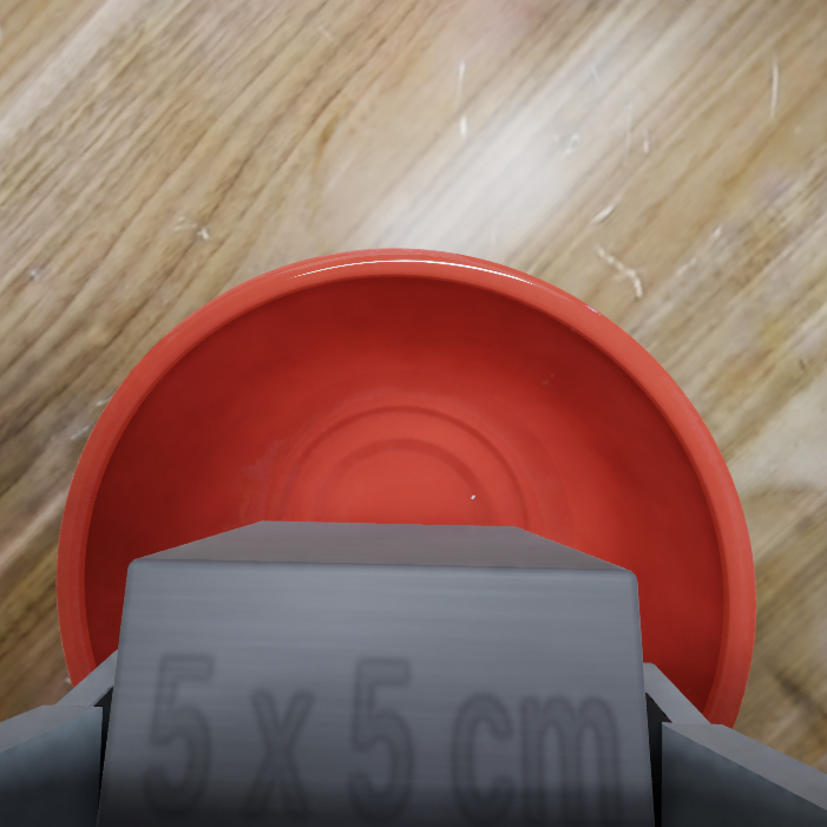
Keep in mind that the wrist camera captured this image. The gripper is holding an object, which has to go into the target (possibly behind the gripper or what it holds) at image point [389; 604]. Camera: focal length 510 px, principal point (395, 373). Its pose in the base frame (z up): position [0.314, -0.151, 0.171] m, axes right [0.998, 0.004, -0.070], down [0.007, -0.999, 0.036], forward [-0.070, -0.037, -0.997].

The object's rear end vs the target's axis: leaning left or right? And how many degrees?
Right, 2 degrees
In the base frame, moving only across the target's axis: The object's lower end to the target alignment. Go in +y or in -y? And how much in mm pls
+y, 3.0 mm
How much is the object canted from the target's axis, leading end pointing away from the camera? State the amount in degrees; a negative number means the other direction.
14
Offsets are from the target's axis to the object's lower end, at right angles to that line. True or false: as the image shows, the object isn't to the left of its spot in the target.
True
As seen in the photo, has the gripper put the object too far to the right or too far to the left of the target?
It has put it too far to the right.
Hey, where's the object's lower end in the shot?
(385, 665)
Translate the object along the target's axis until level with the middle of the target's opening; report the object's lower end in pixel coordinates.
(392, 616)
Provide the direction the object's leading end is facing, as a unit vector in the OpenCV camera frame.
[0.00, 0.20, 0.98]
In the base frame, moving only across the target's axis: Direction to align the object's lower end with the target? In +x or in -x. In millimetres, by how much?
-x, 0.8 mm
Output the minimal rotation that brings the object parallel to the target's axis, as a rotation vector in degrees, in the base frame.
[14, -4, 0]
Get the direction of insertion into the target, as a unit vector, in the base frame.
[0.00, 0.00, -1.00]
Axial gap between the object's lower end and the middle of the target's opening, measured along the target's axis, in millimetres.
18.4 mm
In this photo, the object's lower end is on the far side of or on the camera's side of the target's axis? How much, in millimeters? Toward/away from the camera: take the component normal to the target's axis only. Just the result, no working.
Far side, 2.8 mm
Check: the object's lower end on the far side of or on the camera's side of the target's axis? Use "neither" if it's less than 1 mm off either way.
Far side
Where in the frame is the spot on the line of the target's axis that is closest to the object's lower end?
(381, 649)
